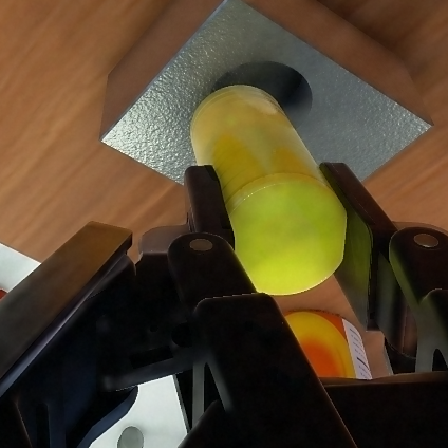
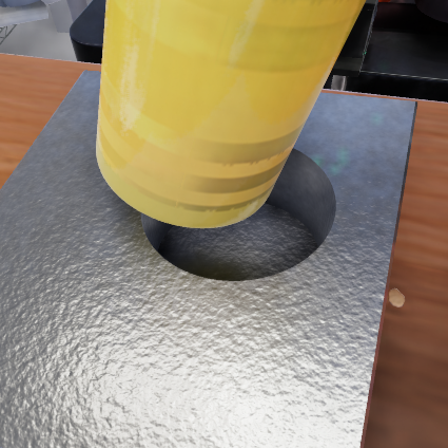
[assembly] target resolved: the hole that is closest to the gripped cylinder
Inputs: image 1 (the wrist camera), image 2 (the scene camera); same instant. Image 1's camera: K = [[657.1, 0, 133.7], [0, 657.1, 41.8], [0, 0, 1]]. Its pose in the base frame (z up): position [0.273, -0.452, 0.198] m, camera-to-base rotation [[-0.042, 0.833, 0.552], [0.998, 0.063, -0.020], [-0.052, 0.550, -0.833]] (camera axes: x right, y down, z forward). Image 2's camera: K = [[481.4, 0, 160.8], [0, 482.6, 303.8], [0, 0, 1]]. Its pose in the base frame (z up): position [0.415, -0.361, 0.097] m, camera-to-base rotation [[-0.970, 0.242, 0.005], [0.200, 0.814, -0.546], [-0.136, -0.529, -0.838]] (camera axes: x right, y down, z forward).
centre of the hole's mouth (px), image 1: (259, 103)
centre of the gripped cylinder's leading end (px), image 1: (237, 128)
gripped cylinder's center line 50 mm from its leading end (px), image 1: (274, 216)
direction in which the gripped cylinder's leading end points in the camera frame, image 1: [-0.03, -0.28, 0.96]
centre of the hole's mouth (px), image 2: (235, 201)
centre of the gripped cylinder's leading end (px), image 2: (185, 161)
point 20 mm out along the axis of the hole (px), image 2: (234, 93)
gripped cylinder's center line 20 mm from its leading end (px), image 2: (218, 42)
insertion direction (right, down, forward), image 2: [0.14, 0.53, 0.84]
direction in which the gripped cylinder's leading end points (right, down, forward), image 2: [-0.17, 0.52, 0.83]
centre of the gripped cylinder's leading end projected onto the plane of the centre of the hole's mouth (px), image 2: (188, 185)
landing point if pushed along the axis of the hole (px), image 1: (236, 117)
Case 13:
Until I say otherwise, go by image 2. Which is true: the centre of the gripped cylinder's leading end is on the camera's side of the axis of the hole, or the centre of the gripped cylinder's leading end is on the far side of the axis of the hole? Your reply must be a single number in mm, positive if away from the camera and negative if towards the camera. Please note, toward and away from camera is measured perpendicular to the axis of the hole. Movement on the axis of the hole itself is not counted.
+4.9
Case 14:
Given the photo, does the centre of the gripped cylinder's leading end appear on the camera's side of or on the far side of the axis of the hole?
far side
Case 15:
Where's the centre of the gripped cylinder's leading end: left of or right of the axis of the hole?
left
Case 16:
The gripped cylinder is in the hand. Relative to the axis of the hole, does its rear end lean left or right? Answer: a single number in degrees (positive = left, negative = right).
-18
